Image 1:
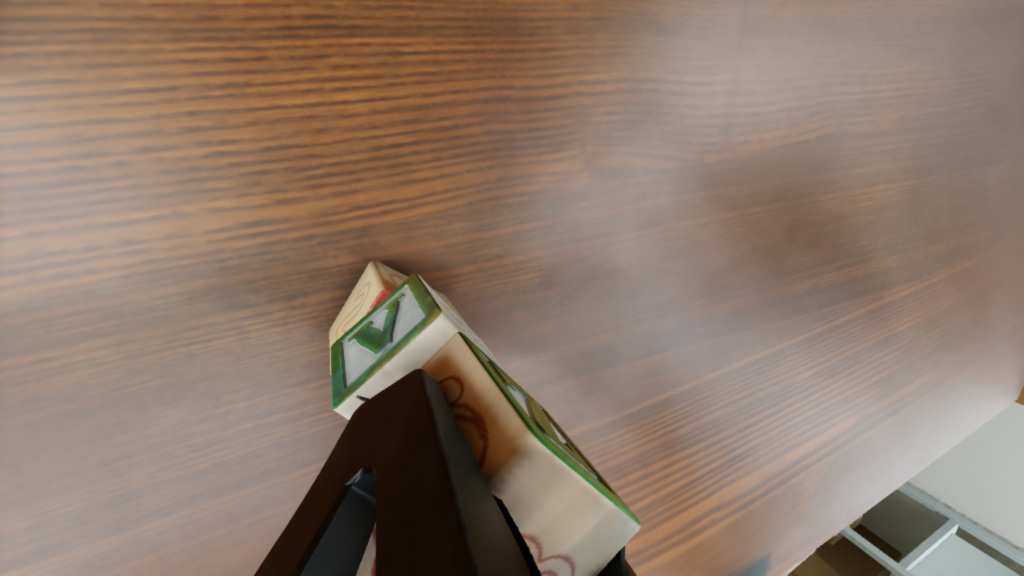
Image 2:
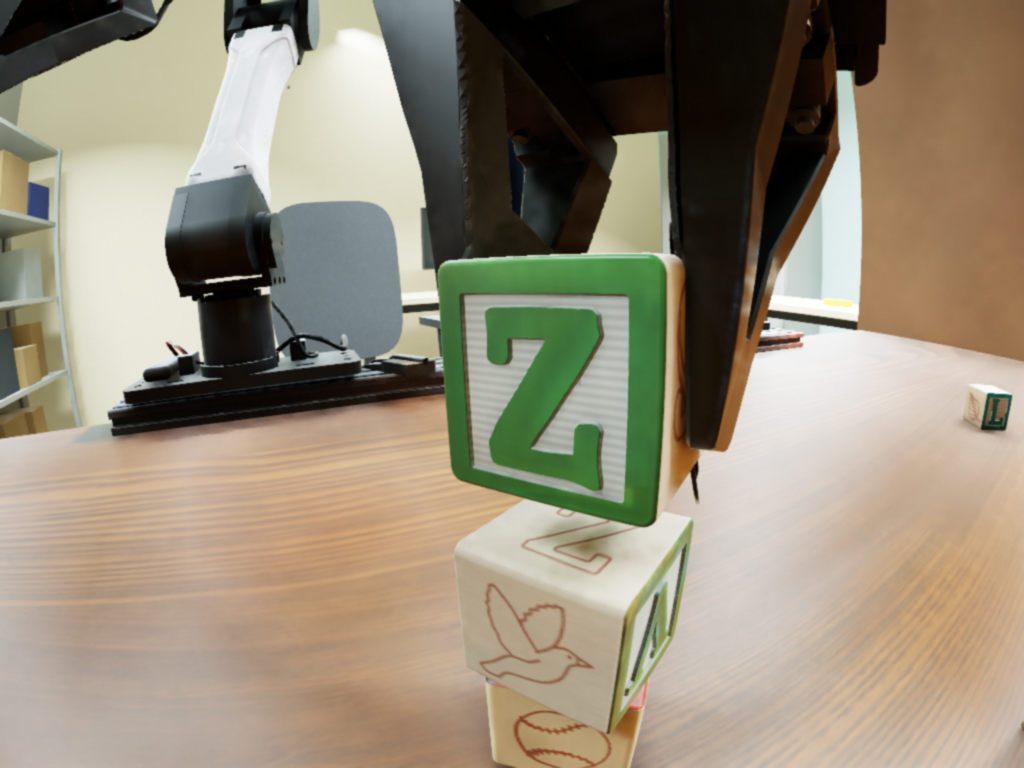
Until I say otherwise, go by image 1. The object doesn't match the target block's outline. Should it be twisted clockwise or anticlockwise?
clockwise
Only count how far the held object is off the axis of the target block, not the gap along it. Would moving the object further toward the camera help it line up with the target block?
No
